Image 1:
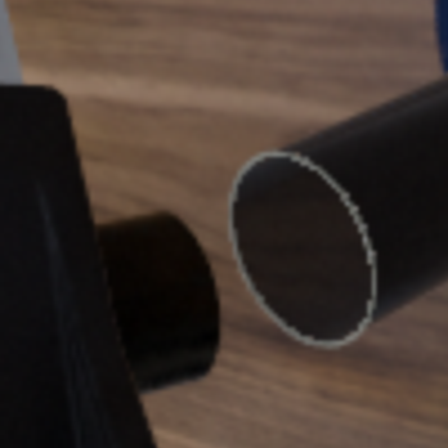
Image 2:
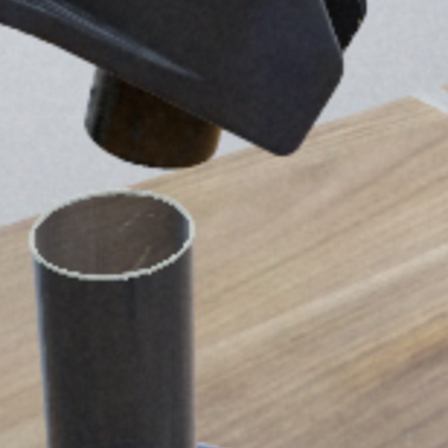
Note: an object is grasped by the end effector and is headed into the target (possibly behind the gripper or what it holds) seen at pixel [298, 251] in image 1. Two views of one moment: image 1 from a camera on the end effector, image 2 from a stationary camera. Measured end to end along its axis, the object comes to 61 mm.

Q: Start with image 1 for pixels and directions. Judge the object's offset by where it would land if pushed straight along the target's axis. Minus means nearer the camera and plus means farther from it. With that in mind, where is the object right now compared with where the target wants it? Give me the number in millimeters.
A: +6.5 mm
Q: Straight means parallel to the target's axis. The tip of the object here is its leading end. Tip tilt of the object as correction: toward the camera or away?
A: As correction, the tip should be tilted 7° away from the camera.
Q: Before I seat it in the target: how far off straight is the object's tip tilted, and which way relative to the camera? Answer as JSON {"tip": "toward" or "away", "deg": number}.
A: {"tip": "toward", "deg": 7}
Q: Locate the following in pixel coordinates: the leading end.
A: [179, 295]
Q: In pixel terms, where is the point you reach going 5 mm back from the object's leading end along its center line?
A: [130, 306]
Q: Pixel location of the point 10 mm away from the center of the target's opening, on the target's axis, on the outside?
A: [218, 290]
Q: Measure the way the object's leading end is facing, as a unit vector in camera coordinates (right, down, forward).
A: [0.93, -0.18, 0.31]
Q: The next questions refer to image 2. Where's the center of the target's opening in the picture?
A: [112, 230]
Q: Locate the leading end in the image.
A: [150, 136]
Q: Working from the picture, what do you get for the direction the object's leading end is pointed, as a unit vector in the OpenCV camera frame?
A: [-0.22, 0.93, 0.29]
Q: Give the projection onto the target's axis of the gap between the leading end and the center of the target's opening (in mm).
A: 9.5
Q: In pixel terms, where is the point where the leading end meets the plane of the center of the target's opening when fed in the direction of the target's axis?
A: [153, 207]
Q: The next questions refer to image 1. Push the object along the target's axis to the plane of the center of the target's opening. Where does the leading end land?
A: [254, 258]
